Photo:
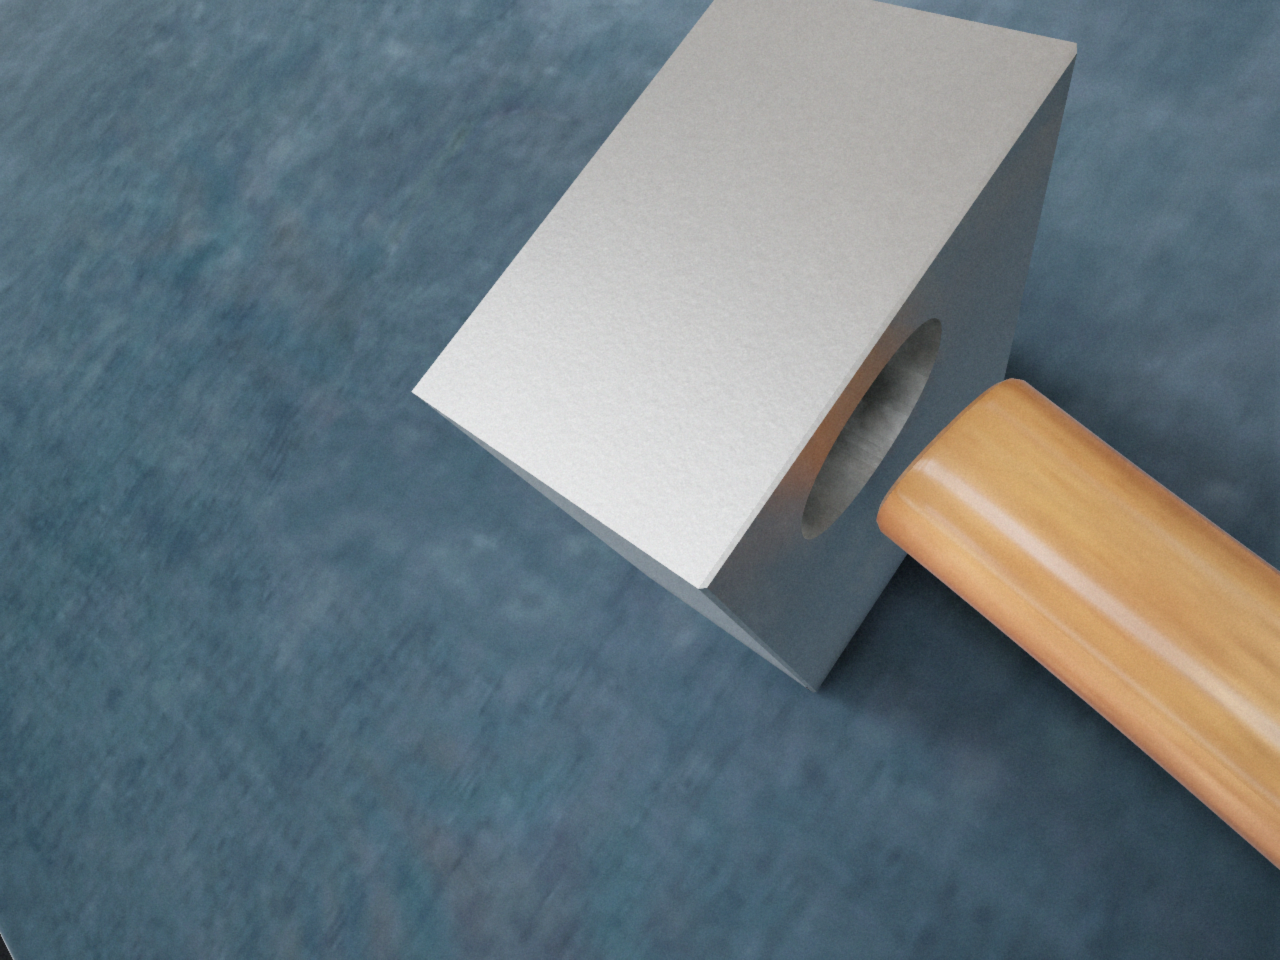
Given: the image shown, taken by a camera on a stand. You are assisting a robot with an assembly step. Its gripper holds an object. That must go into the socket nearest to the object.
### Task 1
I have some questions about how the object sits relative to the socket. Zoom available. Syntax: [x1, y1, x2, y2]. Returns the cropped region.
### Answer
[490, 0, 1280, 790]
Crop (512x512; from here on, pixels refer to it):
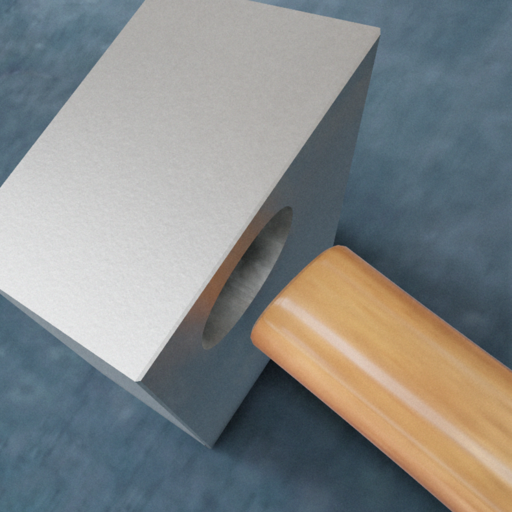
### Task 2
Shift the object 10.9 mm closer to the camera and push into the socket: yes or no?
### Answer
No. Swing the object's rear end 11° up in the image, pivoting on its leading end. Then make that move, and guide it straight in.
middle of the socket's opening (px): (248, 280)
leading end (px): (291, 291)
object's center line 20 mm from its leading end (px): (371, 353)
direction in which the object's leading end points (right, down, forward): [-0.65, -0.64, 0.41]
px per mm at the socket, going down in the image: 4.9
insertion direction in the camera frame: [-0.75, -0.47, 0.46]
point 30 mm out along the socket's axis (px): (398, 355)
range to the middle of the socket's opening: 10.7 cm
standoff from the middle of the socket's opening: 6.6 mm
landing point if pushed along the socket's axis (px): (264, 277)
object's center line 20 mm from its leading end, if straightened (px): (384, 336)
